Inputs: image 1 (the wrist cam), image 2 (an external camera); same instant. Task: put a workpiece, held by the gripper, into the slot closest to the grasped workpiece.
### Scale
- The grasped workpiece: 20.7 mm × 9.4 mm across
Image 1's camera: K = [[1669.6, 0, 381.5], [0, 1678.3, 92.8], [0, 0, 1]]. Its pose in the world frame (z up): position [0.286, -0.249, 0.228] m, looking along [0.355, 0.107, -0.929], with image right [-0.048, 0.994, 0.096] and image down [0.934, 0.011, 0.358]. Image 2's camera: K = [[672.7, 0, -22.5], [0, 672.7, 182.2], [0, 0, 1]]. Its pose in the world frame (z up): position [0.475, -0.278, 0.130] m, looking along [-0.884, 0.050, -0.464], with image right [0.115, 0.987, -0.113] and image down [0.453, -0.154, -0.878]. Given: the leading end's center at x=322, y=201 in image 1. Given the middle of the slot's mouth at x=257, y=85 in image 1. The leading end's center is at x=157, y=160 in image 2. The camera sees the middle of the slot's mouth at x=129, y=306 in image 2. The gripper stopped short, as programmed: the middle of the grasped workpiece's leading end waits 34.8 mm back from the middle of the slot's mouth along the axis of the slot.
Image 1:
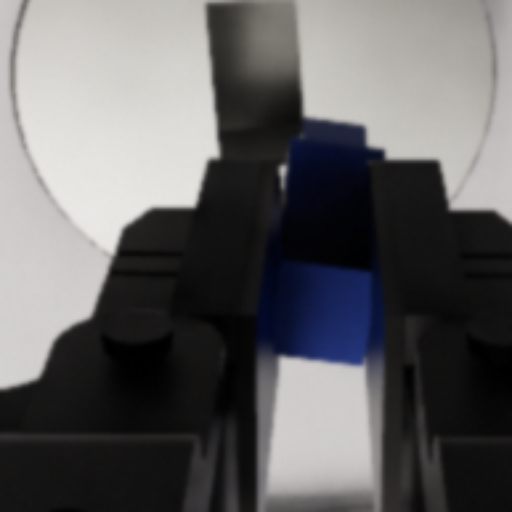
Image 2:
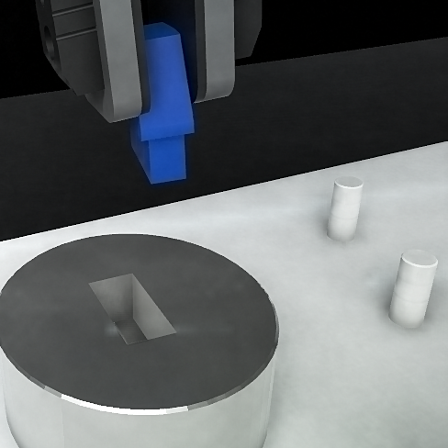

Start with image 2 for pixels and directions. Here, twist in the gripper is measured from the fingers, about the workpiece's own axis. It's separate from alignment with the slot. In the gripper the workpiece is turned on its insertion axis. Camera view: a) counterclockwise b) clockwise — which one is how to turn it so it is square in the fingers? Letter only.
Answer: a
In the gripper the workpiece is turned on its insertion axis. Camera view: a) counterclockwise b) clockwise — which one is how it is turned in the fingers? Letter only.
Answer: b
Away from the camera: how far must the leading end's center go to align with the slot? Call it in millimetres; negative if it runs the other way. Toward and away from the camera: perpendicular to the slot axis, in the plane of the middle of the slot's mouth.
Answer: -2
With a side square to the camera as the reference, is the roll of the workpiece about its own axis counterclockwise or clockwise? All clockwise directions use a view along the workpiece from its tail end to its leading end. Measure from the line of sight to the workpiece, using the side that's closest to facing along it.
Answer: Counterclockwise
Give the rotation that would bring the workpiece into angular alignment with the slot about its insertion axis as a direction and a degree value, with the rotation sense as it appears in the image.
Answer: anticlockwise 12 deg
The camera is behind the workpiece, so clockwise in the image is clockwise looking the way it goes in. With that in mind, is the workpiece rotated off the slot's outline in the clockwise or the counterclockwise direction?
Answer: It's rotated off in the clockwise direction.
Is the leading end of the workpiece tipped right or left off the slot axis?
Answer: Right
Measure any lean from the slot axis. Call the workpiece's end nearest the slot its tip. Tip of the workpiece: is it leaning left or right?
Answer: Right.
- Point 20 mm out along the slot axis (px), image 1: x=262, y=148
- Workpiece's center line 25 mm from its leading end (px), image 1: x=322, y=308
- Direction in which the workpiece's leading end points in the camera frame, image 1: [-0.04, -0.33, 0.94]
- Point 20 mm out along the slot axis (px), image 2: x=129, y=229
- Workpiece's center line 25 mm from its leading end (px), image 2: x=148, y=37
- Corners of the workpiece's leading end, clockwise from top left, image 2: x=131, y=145, x=162, y=140, x=186, y=178, x=151, y=184
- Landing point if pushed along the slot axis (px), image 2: x=155, y=301
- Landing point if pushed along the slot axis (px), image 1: x=304, y=83
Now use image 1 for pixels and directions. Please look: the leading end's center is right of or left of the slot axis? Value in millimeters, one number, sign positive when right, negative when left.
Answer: 6
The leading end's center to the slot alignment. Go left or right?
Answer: Left
